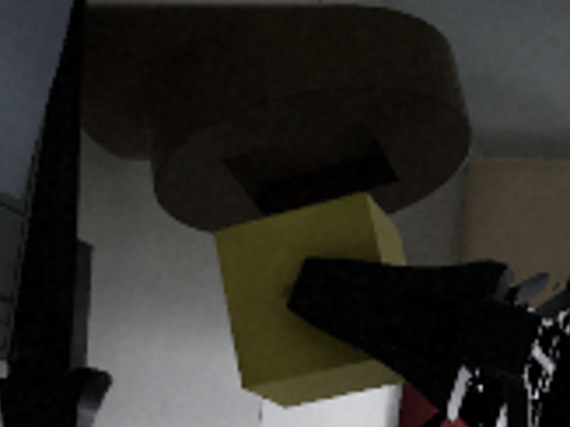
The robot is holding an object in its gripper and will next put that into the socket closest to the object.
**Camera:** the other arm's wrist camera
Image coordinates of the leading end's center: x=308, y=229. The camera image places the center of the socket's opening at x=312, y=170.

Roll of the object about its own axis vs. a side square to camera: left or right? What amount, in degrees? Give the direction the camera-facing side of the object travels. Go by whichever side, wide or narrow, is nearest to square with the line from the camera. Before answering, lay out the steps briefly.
Across its leading end, its midline runs from x=235, y=247 to x=382, y=210
Square to the camera, that would run from x=232, y=244 to x=384, y=213
So it's rolled about 11° left
Answer: Left, 11 degrees
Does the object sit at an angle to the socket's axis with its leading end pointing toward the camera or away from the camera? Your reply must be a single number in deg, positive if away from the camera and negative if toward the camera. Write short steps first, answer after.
If it were straight, the object would be seen about 66° from end-on
It's seen about 74° from end-on
Its back end leans 74 - 66 = 8° away from the camera, so its leading end points toward the camera
Answer: -8
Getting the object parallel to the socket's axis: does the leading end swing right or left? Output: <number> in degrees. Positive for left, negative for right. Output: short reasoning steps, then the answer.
Leading end at x=308, y=229
50 mm back along its center line: x=334, y=355
If it were straight, that would be at x=330, y=350
The difference has a component of 2.8 px right
At about 2.72 px/mm, that's 2.8 / 2.72 = 1.0 mm
Its back end leans asin(1.0 / 50) = 1° that way, so its leading end points left
Answer: -1
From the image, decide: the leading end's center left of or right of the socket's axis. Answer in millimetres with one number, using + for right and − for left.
-6.1
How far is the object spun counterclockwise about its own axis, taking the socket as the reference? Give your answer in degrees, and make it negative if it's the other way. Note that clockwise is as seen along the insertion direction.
0
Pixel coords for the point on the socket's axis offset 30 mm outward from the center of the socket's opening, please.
x=325, y=236
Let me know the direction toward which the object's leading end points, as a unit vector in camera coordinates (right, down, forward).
[-0.15, -0.93, 0.33]
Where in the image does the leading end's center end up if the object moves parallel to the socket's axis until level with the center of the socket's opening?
x=292, y=144
